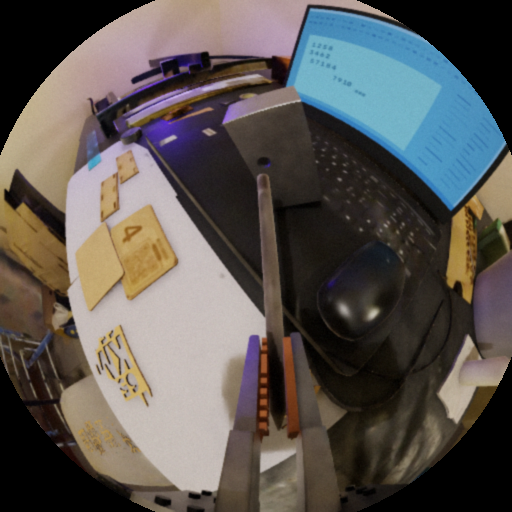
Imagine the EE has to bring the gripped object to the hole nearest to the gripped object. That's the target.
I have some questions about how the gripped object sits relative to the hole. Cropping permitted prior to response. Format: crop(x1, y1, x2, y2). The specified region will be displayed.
crop(220, 120, 320, 220)
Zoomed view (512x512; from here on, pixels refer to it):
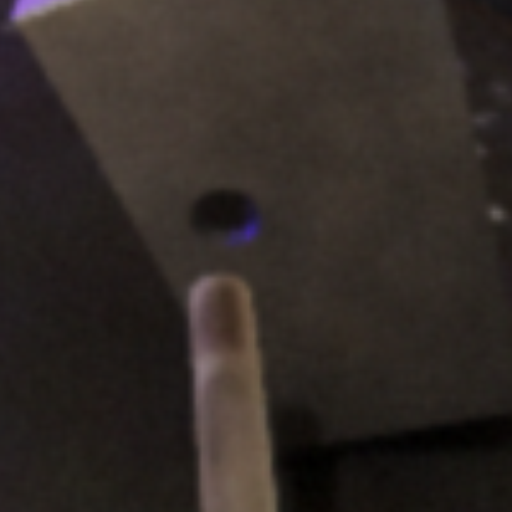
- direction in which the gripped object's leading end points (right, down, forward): [-0.04, -0.91, 0.40]
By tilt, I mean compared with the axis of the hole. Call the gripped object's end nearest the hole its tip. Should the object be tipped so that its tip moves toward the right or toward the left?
Its tip should move toward the right.
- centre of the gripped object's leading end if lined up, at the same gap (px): (225, 296)
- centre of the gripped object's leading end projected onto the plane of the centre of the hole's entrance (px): (220, 218)
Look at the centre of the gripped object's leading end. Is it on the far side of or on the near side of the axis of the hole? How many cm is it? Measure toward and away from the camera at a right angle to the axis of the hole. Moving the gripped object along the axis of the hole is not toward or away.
0.00 cm
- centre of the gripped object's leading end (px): (219, 296)
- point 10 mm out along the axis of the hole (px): (225, 262)
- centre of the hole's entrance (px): (225, 218)
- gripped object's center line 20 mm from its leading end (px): (230, 409)
